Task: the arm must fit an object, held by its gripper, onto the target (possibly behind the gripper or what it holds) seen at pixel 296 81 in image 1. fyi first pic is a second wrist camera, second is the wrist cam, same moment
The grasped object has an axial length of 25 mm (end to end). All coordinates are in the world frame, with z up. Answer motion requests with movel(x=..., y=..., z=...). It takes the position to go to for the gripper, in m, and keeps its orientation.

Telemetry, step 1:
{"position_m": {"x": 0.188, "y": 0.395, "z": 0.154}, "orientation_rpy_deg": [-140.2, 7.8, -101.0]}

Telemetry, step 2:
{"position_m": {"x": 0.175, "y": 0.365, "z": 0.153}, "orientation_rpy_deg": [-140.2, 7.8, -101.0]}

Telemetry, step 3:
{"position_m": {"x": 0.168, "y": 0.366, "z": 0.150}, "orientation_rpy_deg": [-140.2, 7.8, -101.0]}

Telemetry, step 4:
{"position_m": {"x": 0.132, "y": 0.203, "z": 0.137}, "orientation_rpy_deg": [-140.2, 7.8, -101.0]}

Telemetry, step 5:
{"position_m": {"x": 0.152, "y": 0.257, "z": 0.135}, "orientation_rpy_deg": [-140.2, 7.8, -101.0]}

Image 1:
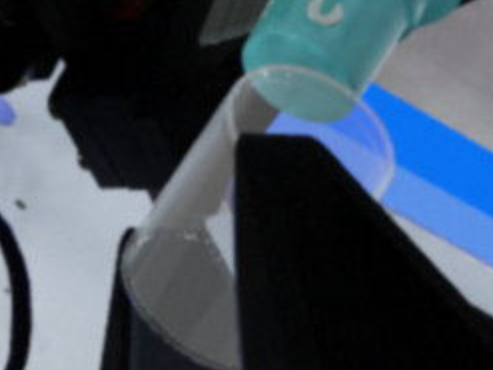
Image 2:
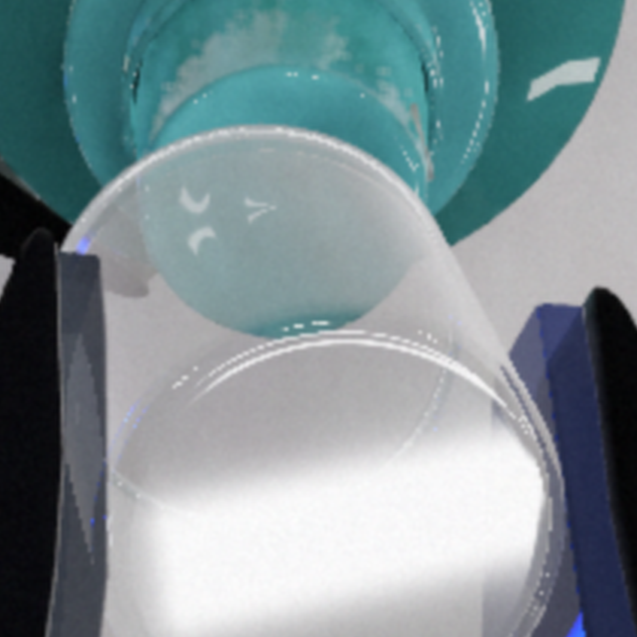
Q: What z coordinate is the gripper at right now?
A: 0.135
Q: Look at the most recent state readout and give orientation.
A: [-140.2, 7.8, -101.0]
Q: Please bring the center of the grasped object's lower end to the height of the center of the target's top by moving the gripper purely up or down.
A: movel(x=0.152, y=0.257, z=0.131)
